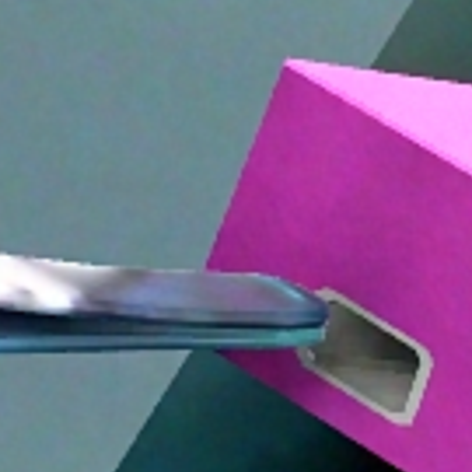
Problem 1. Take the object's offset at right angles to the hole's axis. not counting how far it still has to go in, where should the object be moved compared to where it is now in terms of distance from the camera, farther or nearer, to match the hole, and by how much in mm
nearer, 3.0 mm
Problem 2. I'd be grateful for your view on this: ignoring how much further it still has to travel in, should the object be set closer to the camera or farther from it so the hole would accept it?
closer
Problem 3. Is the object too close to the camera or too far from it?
Too far
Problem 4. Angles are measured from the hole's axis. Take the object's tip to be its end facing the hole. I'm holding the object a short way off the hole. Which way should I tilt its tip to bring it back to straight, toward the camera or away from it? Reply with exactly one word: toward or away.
away
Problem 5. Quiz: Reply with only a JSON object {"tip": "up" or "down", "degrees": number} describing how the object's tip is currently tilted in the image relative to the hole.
{"tip": "up", "degrees": 3}
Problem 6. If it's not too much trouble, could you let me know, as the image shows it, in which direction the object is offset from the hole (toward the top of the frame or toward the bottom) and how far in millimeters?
Toward the top of the frame, 3.1 mm
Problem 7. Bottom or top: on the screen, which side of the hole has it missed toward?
top
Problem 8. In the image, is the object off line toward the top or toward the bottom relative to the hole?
Toward the top
